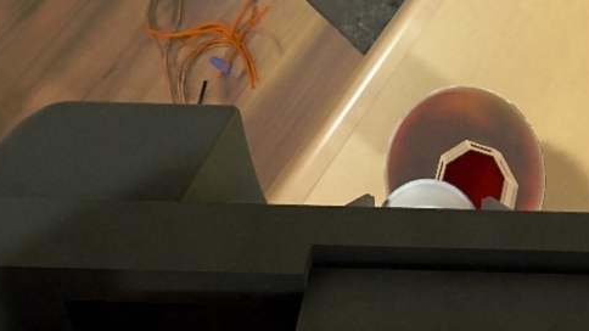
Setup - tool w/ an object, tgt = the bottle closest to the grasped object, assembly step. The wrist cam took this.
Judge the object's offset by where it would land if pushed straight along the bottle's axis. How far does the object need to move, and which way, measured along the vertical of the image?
12 mm toward the top

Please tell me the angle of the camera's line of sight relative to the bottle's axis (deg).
8

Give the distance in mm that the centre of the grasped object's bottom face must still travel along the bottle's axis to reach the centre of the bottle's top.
Unclear when looking along the axis: roughly 0 to 11 mm. A look from the side would help.

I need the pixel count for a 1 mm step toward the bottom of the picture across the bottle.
3.8

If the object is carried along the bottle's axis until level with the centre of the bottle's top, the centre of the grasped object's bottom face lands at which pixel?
(427, 235)

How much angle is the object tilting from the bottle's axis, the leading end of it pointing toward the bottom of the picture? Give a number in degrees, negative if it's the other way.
-8

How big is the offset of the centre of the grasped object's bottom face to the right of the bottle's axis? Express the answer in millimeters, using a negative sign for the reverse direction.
-15

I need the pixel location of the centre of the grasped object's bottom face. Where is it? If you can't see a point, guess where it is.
(427, 240)

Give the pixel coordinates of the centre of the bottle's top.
(475, 190)

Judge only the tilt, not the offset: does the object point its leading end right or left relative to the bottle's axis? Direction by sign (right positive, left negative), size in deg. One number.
0
